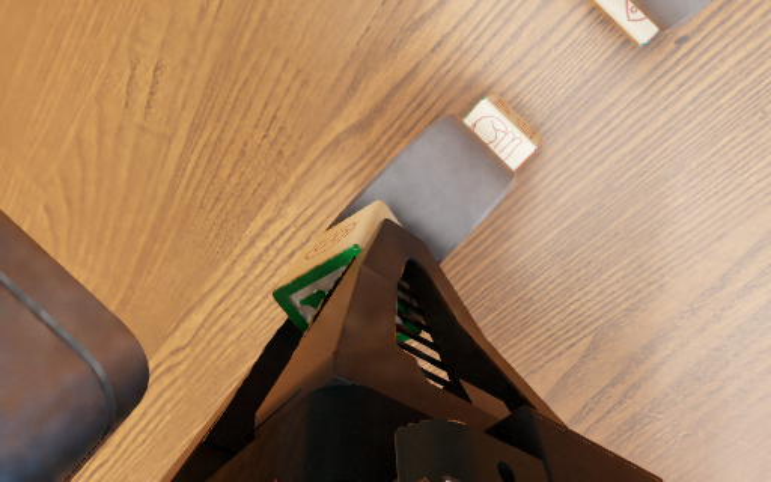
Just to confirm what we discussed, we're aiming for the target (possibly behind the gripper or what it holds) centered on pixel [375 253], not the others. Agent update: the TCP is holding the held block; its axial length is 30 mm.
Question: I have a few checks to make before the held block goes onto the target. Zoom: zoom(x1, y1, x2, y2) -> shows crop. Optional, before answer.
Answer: zoom(280, 150, 450, 320)
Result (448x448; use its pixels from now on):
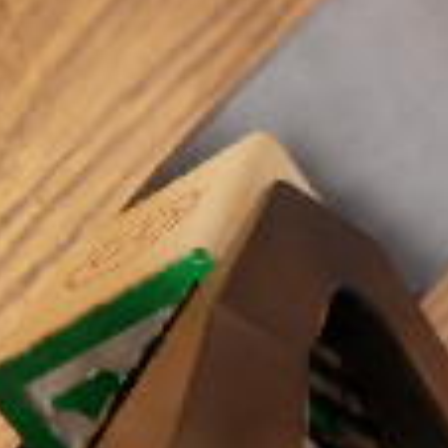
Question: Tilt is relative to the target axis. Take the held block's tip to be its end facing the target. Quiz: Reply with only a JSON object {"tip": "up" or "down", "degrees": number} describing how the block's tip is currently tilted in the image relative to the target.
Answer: {"tip": "up", "degrees": 6}
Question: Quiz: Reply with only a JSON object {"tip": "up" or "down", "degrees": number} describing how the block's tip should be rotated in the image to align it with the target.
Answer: {"tip": "down", "degrees": 6}
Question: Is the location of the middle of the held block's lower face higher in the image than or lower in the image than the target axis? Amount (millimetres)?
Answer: lower, 0.6 mm
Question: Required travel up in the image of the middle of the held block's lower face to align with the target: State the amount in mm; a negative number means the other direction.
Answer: +0.6
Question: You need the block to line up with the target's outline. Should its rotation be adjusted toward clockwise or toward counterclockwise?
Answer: It should be adjusted toward counterclockwise.
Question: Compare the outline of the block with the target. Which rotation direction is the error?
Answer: Clockwise
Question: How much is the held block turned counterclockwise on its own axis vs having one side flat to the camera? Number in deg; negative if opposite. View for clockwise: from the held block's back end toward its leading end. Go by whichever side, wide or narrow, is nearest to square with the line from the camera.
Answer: -32
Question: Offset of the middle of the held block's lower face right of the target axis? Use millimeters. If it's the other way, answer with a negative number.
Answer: +0.1
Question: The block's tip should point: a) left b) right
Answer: b
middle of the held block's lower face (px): (239, 287)
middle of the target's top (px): (250, 272)
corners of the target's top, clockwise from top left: (195, 124), (396, 323), (301, 412), (111, 223)
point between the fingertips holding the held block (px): (213, 319)
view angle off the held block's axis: 31 deg
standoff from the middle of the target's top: 3.7 mm
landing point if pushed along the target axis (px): (250, 276)
